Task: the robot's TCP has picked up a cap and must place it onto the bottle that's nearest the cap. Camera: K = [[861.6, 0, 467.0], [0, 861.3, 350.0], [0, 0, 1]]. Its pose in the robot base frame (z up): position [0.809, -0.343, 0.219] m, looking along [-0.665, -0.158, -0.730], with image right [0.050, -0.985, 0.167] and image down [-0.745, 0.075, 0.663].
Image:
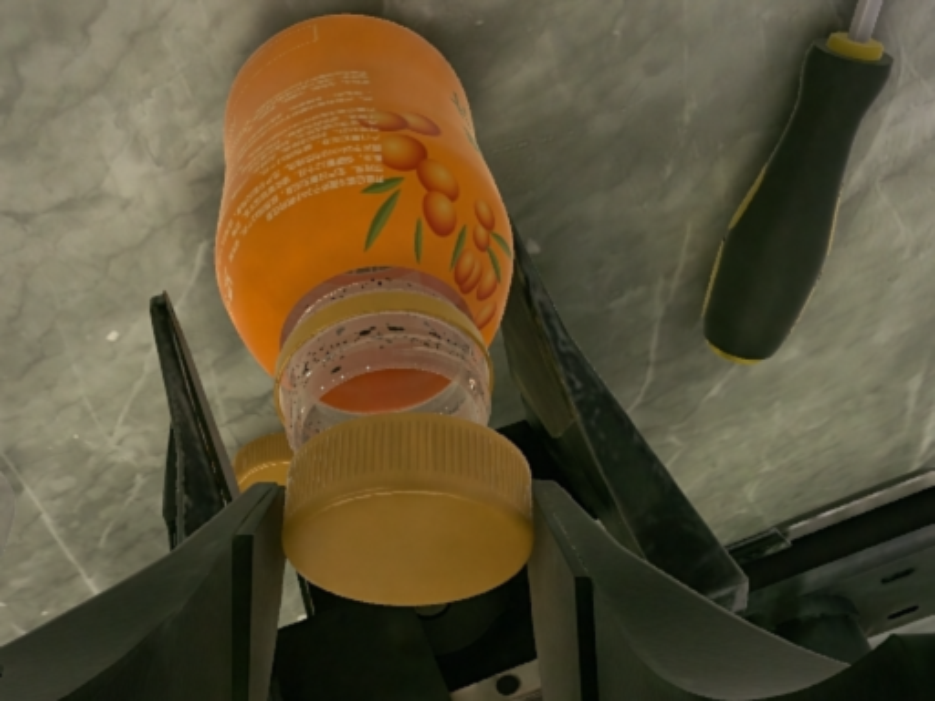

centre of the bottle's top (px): (392, 434)
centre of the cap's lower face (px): (410, 484)
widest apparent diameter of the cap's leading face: 243 px
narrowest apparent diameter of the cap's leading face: 132 px
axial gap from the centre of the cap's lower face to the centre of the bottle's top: 1.12 cm
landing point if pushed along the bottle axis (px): (402, 434)
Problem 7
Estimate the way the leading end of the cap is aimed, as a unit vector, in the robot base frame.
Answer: [0.12, -0.13, -0.98]
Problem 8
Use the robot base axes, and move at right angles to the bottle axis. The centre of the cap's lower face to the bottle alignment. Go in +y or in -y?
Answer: +y
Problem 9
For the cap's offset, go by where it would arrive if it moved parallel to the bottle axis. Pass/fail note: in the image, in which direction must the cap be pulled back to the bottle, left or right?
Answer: Left
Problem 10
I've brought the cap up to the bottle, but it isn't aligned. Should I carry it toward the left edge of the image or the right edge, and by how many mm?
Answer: The left edge, 1.8 mm
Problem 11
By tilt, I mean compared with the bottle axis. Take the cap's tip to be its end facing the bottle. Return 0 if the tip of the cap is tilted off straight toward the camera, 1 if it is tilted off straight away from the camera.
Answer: 0
